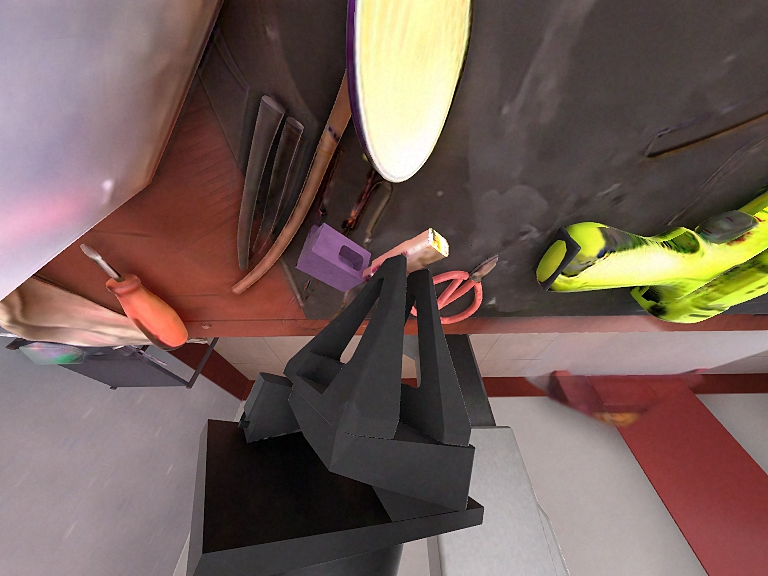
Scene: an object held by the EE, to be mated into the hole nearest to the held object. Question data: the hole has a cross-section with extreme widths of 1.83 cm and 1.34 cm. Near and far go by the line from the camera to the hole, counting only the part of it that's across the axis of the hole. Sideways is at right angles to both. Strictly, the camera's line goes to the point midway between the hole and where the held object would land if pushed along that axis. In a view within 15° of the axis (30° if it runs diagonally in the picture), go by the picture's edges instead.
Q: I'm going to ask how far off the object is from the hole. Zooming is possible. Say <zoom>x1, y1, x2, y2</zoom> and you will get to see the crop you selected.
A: <zoom>290, 220, 430, 360</zoom>
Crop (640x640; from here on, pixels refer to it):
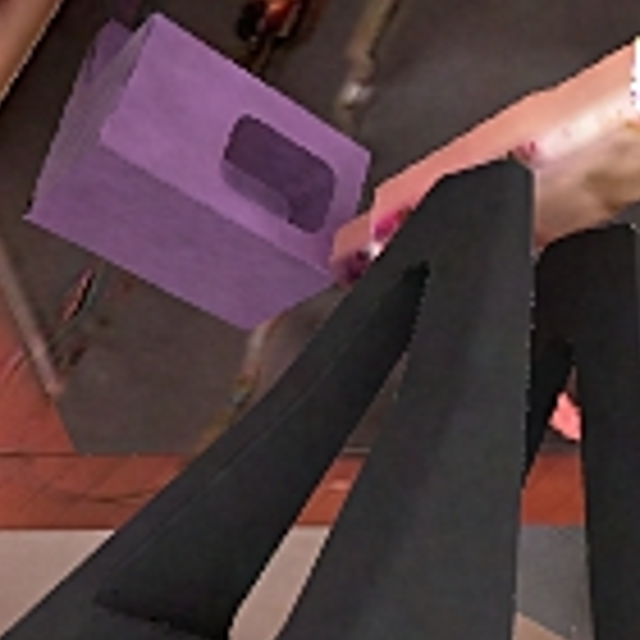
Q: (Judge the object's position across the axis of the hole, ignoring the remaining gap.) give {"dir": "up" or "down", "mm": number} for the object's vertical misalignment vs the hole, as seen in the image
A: {"dir": "down", "mm": 17.6}
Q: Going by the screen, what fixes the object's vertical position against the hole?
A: Bring it higher
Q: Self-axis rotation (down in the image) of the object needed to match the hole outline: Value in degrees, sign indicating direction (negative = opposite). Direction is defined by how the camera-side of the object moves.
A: -2
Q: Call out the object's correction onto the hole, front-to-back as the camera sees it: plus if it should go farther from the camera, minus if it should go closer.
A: -2.5 mm
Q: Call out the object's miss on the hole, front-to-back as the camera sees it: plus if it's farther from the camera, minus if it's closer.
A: +2.5 mm
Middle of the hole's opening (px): (280, 175)
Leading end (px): (362, 265)
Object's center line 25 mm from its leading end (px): (472, 207)
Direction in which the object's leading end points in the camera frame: [-0.63, 0.27, 0.73]
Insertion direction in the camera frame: [-0.63, 0.29, 0.72]
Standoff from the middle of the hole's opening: 1.6 mm
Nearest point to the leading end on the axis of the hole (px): (286, 170)
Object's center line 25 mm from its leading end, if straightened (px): (472, 203)
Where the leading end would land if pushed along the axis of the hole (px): (355, 268)
